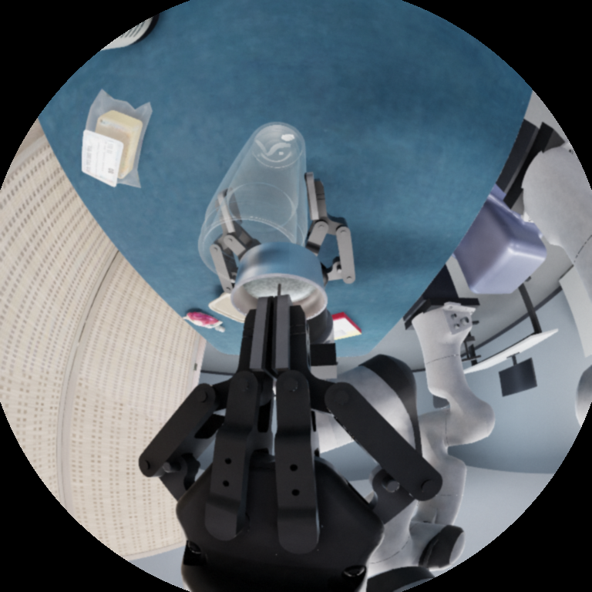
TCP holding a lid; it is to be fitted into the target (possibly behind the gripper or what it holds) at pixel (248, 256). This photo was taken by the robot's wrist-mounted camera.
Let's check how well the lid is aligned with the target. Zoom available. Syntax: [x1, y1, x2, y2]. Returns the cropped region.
[130, 90, 360, 320]
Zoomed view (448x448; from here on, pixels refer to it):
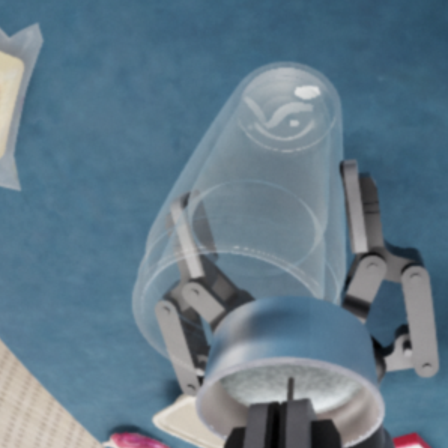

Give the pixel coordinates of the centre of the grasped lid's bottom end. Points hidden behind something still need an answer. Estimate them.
[292, 352]

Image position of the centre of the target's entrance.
[231, 324]

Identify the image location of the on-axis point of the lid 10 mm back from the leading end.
[291, 380]

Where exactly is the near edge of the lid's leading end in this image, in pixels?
[305, 295]

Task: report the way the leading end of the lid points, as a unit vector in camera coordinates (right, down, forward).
[-0.01, -0.86, 0.52]

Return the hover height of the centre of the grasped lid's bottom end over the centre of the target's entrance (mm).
4.9

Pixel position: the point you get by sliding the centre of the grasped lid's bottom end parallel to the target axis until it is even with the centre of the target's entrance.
[293, 339]

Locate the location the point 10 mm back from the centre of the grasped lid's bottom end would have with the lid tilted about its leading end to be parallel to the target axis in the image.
[289, 380]

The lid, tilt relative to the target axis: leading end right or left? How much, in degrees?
2° left

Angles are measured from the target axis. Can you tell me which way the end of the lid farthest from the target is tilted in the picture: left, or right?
Right

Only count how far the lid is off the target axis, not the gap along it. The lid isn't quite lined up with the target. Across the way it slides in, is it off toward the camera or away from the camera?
away

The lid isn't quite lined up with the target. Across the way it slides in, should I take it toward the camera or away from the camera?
toward

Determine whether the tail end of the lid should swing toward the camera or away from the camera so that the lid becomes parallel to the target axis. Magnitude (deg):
1° away

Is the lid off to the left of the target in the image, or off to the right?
It's off to the right.

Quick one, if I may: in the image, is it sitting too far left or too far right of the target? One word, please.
right
